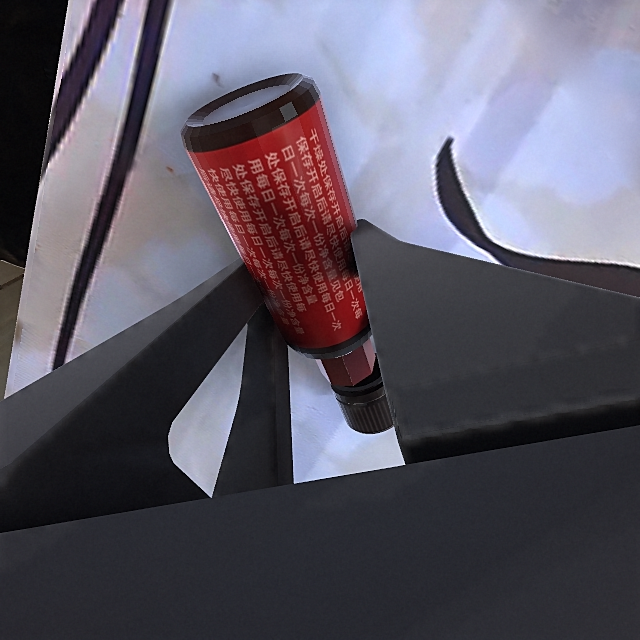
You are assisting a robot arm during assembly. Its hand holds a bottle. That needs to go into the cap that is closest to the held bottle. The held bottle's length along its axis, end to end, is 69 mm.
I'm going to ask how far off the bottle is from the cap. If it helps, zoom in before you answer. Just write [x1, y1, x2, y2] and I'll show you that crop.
[160, 170, 480, 490]
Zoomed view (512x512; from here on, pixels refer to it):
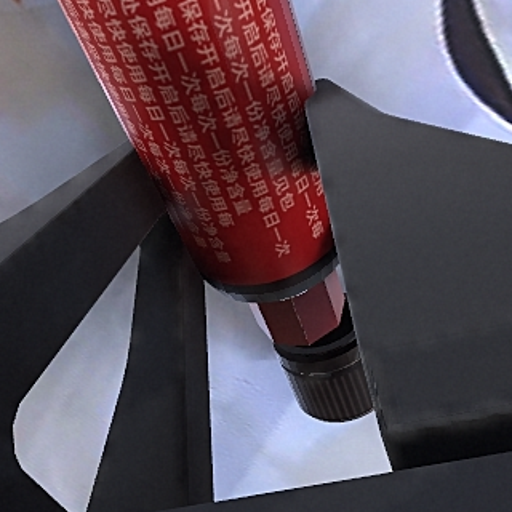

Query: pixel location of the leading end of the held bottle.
[301, 311]

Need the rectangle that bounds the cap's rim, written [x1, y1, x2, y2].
[282, 297, 361, 348]

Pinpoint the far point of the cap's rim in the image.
[313, 301]

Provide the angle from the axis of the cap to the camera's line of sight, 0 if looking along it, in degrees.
57°

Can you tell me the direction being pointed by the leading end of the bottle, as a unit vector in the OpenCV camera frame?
[0.30, 0.72, 0.63]

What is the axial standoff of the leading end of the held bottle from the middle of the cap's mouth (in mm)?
8 mm

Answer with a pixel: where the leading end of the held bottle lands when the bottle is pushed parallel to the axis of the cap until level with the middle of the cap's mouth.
[314, 346]

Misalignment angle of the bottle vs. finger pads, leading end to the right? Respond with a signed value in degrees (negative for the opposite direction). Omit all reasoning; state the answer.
0

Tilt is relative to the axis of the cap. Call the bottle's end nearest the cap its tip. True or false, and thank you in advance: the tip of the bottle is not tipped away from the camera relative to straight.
False

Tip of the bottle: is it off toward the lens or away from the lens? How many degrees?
Away from the lens, 14°

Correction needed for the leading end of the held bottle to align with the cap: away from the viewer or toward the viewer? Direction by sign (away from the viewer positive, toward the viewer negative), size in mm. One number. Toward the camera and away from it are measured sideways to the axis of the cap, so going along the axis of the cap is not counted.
6

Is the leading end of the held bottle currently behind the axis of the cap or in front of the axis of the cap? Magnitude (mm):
in front, 6 mm
